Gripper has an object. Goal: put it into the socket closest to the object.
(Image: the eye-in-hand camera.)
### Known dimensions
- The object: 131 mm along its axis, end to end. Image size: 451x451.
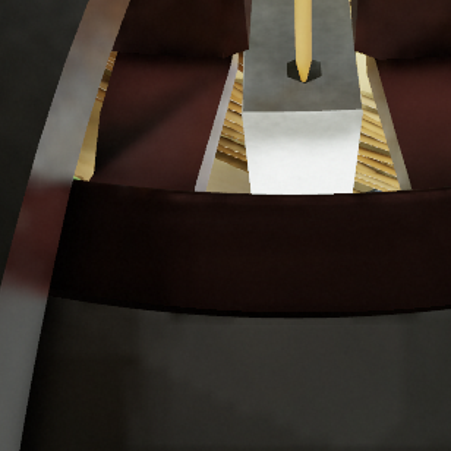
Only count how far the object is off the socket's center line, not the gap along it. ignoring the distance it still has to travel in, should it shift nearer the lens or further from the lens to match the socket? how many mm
further from the lens, 5.0 mm
